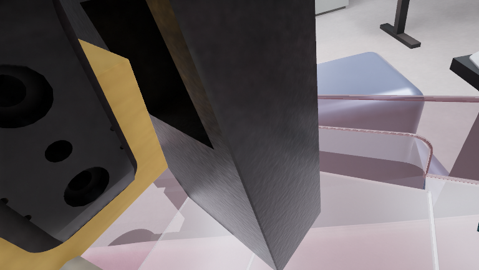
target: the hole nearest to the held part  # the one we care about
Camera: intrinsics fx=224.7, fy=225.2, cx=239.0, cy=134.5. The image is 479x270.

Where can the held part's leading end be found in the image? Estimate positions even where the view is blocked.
[105, 100]

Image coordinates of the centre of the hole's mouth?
[146, 76]

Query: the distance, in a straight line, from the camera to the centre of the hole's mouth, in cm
6.6 cm

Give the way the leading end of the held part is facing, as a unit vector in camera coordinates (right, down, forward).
[0.51, -0.63, 0.59]

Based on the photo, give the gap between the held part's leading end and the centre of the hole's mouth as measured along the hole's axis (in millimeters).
10.9

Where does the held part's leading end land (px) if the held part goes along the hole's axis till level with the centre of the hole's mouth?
[140, 80]

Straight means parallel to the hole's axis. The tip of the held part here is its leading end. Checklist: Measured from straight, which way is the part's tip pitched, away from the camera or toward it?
The tip is pitched 12° away from the camera.

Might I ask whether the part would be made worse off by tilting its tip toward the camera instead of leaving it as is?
No

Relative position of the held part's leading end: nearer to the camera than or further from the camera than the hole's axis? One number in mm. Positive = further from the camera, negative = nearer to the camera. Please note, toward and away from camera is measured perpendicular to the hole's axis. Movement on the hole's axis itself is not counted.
+7.4

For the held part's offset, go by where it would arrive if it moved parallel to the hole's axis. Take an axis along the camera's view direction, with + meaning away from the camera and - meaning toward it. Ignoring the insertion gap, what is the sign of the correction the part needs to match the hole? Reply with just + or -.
-

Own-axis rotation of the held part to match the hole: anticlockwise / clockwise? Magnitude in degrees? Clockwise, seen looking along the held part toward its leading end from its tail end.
17° anticlockwise

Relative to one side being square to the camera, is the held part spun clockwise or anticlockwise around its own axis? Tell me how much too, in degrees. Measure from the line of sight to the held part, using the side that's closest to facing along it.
36° clockwise
